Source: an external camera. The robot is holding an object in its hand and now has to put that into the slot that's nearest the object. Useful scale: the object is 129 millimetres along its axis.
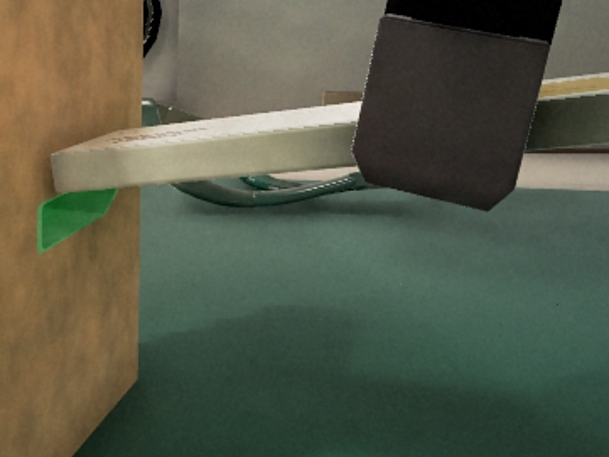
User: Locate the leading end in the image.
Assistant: (93, 157)
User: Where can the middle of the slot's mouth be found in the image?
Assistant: (82, 205)
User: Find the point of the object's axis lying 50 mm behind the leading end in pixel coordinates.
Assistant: (423, 122)
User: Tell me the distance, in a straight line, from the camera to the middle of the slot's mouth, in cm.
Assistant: 15.2 cm
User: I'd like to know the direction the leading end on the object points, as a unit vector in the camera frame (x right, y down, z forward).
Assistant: [-0.90, 0.11, 0.41]
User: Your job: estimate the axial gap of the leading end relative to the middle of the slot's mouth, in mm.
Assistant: 2.5 mm
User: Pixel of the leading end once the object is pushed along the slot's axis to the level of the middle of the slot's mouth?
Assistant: (78, 156)
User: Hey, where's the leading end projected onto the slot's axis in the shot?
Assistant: (96, 207)
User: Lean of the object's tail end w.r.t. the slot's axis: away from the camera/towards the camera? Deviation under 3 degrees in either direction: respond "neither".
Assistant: Towards
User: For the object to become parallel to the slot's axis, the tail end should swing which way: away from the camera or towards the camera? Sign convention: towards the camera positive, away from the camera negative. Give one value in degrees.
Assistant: -4
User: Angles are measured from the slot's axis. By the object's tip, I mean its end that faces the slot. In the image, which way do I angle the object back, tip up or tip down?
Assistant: Tip up
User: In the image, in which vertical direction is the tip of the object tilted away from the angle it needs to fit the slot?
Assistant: Down
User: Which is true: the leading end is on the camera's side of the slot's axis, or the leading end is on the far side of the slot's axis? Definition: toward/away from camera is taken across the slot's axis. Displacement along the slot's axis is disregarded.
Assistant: Camera's side
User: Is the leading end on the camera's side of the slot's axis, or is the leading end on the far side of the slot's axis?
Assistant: Camera's side
